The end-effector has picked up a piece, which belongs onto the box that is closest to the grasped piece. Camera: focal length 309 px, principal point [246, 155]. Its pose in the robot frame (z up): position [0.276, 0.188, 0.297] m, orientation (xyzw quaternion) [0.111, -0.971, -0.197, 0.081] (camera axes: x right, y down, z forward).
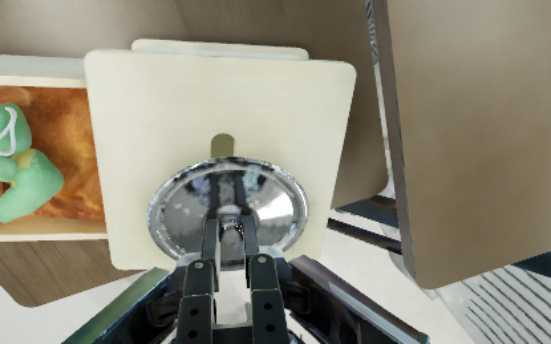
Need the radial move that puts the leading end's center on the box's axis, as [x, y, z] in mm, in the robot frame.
[8.1, -21.0, 0.0]
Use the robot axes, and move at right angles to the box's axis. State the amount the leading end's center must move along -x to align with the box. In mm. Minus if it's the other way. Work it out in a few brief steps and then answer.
Move right ≈ -1.2 mm, along [-0.95, -0.31, 0.00]
Move to the far side ≈ -22.5 mm, along [-0.31, 0.95, 0.00]
x: -1.2 × -0.95 + -22.5 × -0.31 = 8.1 mm
Answer: -8.1
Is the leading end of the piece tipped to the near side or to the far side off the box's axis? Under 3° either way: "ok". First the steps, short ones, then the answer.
Leading end at [229, 220]
10 mm back along its center line: [230, 232]
If it were straight, that would be at [231, 230]
The difference has a component of 2.7 px to the far side
At about 1.37 px/mm, that's 2.7 / 1.37 = 2.0 mm
Its rear end leans asin(2.0 / 10) = 12° that way, so its leading end points to the near side
Answer: near side
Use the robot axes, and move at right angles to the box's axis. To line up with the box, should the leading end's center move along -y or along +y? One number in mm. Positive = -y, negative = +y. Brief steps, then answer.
Move right ≈ -1.2 mm, along [-0.95, -0.31, 0.00]
Move to the far side ≈ -22.5 mm, along [-0.31, 0.95, 0.00]
y: -1.2 × -0.31 + -22.5 × 0.95 = -21.0 mm
Answer: 21.0
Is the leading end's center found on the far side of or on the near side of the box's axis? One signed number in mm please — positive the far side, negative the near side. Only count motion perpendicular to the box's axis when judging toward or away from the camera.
22.5
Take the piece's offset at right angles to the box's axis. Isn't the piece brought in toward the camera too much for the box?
No
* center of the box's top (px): [223, 177]
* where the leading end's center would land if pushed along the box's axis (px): [228, 207]
